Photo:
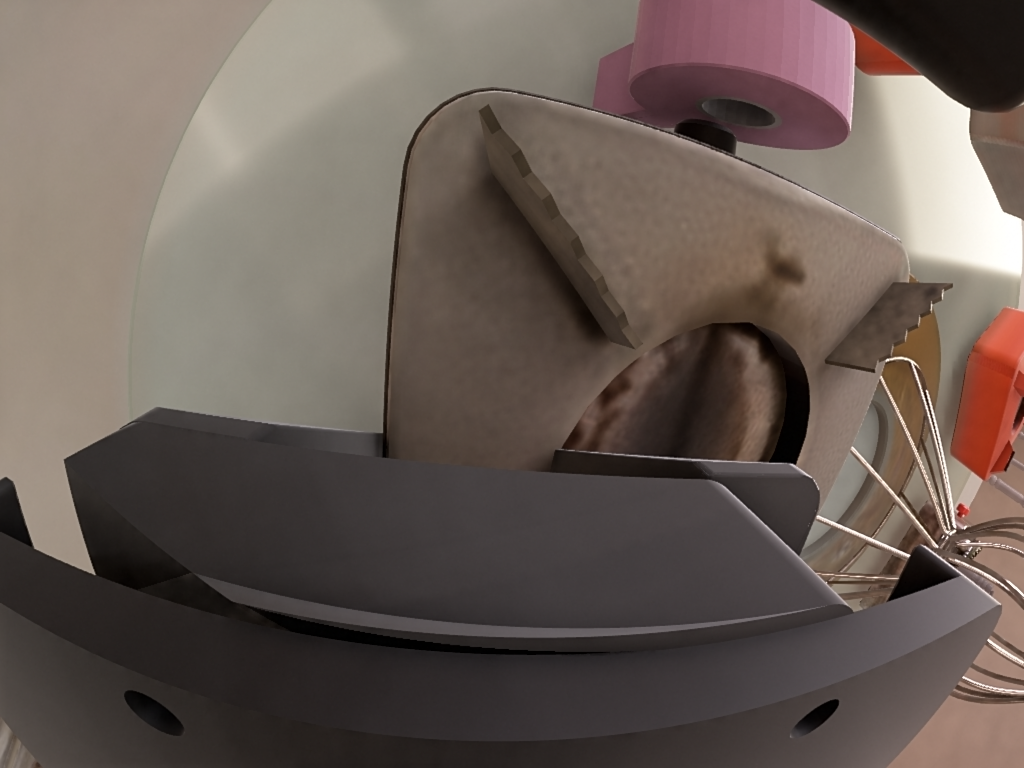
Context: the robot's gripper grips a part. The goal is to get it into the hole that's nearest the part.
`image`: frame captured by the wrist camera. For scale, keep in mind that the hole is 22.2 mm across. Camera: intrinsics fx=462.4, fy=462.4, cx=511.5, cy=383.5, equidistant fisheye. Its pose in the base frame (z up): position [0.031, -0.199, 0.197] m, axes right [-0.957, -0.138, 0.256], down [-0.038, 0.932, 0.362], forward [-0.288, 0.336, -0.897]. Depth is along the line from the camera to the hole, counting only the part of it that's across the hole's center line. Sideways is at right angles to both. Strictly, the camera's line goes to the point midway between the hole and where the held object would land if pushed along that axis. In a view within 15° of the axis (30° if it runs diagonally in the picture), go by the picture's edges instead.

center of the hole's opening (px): [738, 113]
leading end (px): [707, 126]
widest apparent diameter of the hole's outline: 74 px
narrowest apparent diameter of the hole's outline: 23 px
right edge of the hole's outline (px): [775, 121]
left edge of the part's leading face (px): [677, 120]
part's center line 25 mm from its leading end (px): [693, 201]
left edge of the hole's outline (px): [701, 105]
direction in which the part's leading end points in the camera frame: [0.15, -0.91, -0.39]
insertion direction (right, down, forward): [0.15, -0.93, -0.33]
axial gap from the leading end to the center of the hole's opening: 4 mm
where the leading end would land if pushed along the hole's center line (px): [708, 114]

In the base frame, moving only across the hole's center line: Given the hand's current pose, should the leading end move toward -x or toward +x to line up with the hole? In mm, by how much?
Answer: 2 mm -x

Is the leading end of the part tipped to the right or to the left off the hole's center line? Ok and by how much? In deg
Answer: 1° right

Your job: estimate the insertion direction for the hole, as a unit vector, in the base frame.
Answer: [-0.01, -1.00, 0.00]

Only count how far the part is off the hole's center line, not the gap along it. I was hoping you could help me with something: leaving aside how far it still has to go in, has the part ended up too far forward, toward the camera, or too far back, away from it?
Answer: back

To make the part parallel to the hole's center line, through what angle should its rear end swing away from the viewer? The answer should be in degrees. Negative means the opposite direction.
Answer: -3

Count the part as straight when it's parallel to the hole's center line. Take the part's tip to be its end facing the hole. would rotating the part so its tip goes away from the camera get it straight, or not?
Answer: yes
